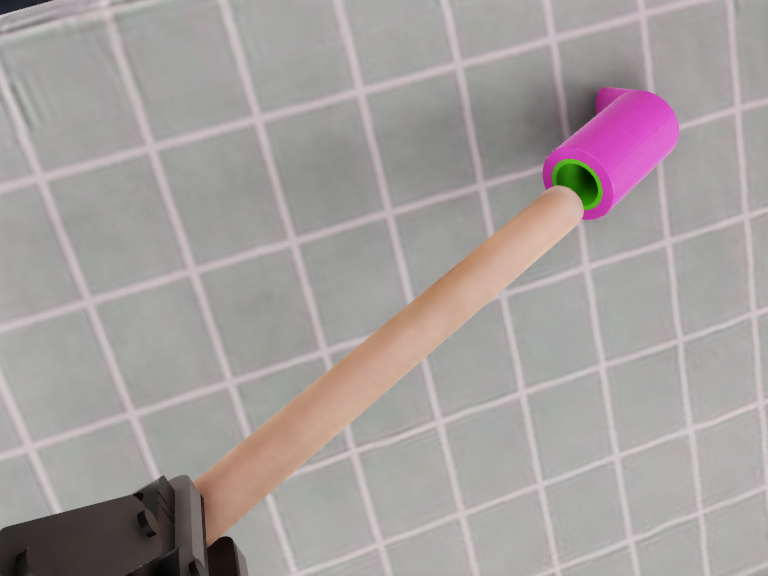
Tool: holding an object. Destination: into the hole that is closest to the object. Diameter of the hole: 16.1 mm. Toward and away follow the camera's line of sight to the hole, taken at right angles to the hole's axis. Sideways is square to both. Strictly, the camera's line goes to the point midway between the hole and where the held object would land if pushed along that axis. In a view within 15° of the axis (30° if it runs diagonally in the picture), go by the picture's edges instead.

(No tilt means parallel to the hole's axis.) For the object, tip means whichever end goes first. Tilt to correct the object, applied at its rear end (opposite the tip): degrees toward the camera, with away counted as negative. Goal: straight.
6°
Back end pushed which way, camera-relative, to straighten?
Toward the camera.
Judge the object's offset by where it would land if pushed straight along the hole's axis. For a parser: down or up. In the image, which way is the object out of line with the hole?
down
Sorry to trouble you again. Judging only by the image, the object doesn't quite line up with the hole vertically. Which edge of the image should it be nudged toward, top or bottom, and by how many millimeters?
Top, 2.4 mm
